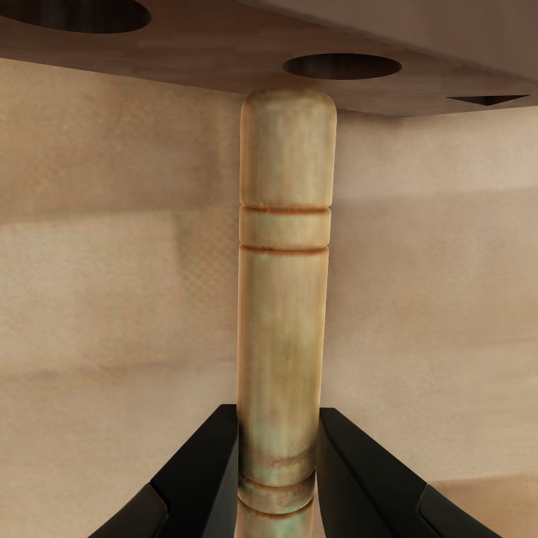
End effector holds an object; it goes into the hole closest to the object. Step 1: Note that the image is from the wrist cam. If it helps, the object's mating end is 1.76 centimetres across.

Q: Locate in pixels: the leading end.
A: [289, 90]

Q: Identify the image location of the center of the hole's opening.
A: [340, 68]

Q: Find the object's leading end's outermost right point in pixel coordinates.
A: [332, 90]

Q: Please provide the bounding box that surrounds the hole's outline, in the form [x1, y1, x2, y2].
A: [281, 53, 402, 79]

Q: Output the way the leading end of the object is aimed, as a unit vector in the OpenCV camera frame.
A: [0.02, -0.97, -0.23]

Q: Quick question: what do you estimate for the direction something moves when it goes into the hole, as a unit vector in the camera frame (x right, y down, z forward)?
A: [0.04, -0.98, -0.20]

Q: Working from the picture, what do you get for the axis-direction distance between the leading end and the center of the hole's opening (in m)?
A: 0.002 m

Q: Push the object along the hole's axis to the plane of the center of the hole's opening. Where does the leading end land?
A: [289, 79]

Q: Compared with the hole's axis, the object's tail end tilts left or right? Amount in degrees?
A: Right, 1°

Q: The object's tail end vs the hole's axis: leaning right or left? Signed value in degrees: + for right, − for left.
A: 1

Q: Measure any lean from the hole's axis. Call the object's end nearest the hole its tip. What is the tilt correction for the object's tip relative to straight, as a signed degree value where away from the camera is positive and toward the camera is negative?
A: +2°

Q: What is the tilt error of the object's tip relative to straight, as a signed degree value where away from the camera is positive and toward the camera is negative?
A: -2°

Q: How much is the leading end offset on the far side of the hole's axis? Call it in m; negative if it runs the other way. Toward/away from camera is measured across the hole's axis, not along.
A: 0.010

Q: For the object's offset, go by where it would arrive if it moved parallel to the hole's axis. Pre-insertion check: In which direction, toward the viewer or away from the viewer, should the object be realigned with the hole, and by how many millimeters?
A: Toward the viewer, 10 mm
